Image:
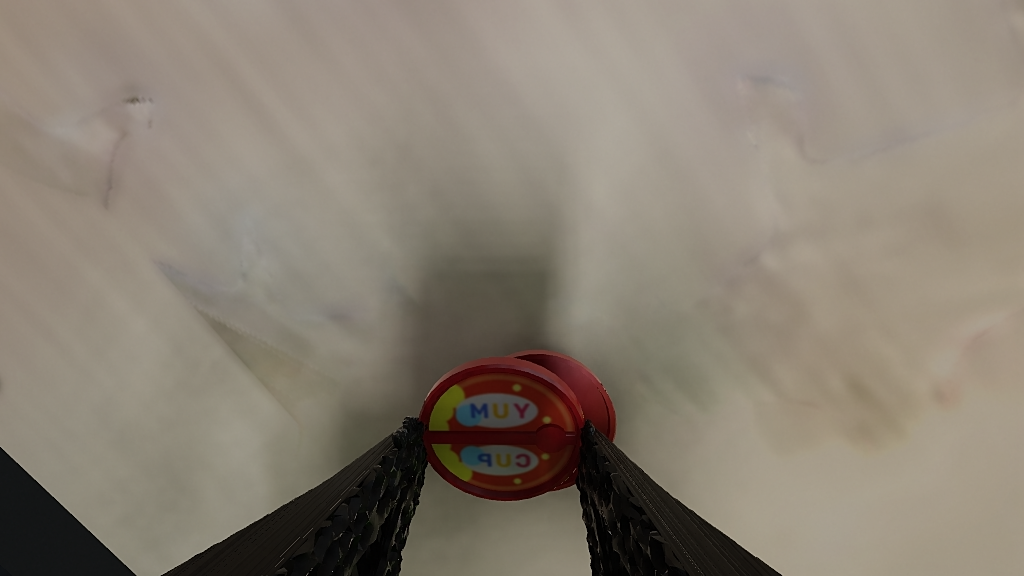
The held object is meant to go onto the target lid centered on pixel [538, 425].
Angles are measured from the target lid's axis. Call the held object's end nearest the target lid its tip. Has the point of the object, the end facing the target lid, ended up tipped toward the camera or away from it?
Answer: Toward the camera

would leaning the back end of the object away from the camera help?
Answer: no

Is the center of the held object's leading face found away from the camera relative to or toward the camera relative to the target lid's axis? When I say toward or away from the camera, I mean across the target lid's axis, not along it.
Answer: Toward

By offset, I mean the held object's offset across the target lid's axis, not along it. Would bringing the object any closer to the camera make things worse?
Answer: Yes
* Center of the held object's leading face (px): x=502, y=428
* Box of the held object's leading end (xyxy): [422, 356, 584, 489]
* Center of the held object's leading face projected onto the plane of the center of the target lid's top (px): x=503, y=415
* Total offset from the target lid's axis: 12 mm
